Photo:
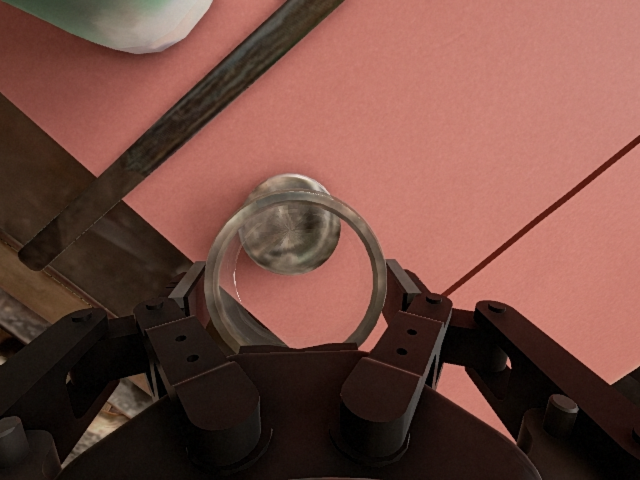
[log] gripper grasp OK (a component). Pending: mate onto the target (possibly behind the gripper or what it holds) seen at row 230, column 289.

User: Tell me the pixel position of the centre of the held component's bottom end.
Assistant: (298, 274)
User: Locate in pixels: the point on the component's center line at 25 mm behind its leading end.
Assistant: (297, 276)
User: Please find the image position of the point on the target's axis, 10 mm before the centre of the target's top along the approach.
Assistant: (288, 234)
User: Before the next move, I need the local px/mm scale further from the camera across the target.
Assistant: 1.4
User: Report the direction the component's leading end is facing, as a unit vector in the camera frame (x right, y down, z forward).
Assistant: [-0.06, 0.06, 1.00]
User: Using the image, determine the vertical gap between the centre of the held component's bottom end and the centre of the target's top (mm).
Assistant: 45.8
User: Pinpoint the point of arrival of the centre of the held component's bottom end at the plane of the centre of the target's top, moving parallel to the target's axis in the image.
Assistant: (298, 247)
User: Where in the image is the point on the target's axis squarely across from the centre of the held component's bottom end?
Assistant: (286, 253)
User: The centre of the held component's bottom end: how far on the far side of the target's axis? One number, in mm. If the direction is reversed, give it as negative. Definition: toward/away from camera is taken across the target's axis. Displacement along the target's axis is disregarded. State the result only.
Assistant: +11.4
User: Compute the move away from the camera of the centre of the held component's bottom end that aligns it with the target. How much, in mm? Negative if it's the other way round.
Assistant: -11.4
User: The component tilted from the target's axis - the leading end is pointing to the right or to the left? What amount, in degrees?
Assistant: 2° right
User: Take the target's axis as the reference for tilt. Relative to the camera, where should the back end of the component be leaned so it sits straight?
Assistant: Away from the camera
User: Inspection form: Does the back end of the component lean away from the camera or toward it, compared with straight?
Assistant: The back end leans 21° toward the camera.
